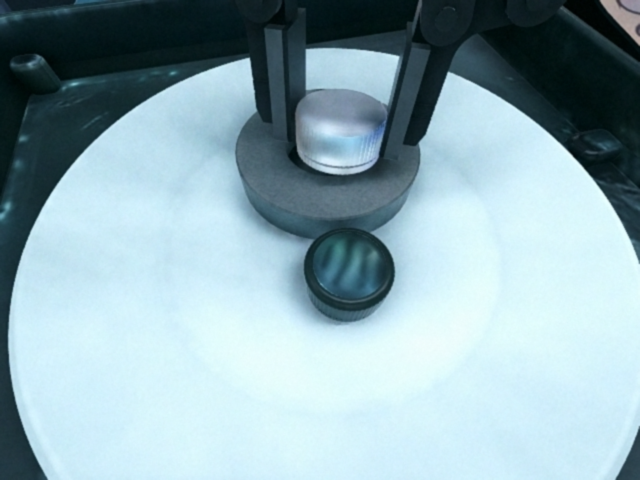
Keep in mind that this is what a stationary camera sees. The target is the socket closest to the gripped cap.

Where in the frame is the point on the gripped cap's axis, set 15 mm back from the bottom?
(341, 113)
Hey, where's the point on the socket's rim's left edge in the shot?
(285, 141)
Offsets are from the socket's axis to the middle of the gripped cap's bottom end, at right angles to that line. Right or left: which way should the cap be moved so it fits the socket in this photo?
left
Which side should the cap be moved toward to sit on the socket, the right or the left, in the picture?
left
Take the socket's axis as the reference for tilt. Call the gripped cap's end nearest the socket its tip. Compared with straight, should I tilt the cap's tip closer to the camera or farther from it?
Farther from the camera.
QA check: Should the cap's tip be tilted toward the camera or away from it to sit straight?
The tip should be tilted 10° away from the camera.
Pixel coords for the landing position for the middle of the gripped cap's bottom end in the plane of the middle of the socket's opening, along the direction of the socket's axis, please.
(337, 155)
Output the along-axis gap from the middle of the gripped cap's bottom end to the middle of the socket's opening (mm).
3.0 mm
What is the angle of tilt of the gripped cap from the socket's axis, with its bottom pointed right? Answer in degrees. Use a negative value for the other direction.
-1
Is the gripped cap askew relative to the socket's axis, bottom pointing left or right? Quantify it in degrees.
Left, 1°
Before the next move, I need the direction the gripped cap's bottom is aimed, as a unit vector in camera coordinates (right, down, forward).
[-0.05, 0.65, 0.76]
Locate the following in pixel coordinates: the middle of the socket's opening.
(328, 143)
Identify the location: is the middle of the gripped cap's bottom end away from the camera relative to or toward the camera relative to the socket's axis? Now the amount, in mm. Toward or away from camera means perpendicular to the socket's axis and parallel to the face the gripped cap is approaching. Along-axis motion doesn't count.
Toward, 6.4 mm
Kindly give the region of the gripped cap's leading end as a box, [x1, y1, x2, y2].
[296, 127, 378, 175]
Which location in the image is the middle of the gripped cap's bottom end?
(337, 149)
